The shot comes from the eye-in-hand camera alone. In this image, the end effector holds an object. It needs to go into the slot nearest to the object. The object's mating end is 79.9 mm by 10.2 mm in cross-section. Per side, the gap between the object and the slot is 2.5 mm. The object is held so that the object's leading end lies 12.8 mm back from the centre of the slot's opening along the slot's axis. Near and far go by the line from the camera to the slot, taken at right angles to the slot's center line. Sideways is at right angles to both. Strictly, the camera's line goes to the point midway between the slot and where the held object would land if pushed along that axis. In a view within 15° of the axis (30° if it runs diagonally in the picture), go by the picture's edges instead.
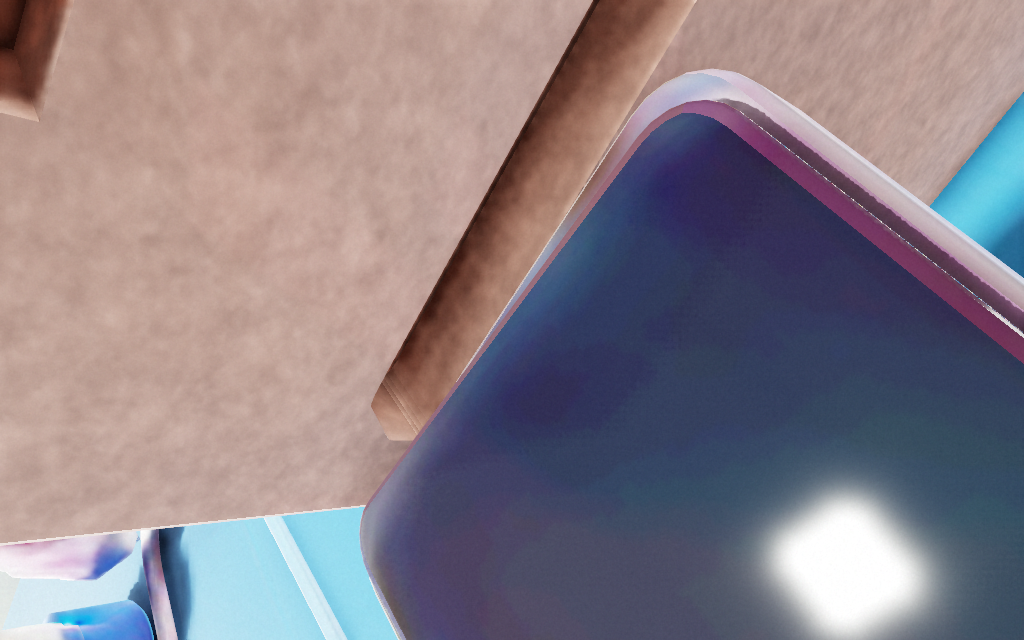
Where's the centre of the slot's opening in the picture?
(528, 202)
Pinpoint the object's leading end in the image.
(489, 337)
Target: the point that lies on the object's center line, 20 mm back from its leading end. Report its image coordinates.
(587, 467)
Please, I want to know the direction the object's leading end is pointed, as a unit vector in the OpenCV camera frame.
[-0.53, -0.68, 0.51]
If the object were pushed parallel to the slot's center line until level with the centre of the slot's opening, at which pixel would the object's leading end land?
(438, 275)
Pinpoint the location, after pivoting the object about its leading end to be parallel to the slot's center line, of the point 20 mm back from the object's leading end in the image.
(590, 456)
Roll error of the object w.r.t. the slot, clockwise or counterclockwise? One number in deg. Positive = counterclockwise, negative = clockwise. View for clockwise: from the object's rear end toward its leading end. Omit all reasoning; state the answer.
2
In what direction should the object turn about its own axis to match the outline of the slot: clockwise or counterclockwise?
clockwise
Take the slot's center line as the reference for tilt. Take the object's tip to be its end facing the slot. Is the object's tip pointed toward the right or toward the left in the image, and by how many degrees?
Toward the right, 3°
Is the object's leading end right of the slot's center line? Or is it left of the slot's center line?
left
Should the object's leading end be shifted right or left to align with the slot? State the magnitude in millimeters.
right, 15.0 mm
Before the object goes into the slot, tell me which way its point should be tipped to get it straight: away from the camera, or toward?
Away
